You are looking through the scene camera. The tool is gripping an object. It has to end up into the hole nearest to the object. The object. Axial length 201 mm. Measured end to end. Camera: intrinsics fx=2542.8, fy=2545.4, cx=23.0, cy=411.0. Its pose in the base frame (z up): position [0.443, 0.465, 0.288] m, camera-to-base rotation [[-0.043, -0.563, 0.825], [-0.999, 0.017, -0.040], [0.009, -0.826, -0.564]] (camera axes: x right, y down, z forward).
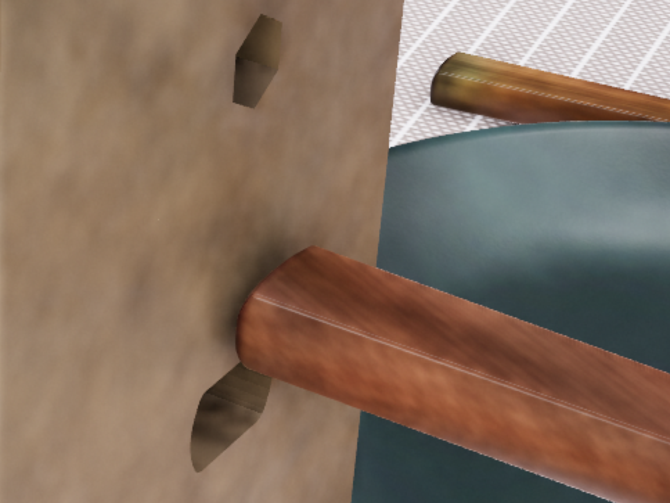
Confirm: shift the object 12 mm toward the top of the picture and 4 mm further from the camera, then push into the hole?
Not yet. That move goes the wrong way. Move the object 12 mm toward the bottom of the picture and 4 mm further from the camera. Then push it straight in.

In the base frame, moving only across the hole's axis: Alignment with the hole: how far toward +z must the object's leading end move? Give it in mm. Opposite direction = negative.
-12

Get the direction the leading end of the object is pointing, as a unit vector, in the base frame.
[0.60, 0.80, 0.00]

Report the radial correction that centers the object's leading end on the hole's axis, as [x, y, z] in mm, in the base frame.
[-2.8, 2.2, -12.2]
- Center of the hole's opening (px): x=232, y=406
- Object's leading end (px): x=260, y=299
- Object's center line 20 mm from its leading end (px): x=426, y=358
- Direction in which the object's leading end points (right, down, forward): [-0.82, -0.33, 0.46]
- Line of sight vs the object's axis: 66°

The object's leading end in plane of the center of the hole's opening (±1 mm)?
Yes
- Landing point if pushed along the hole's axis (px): x=255, y=297
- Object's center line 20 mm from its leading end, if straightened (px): x=426, y=358
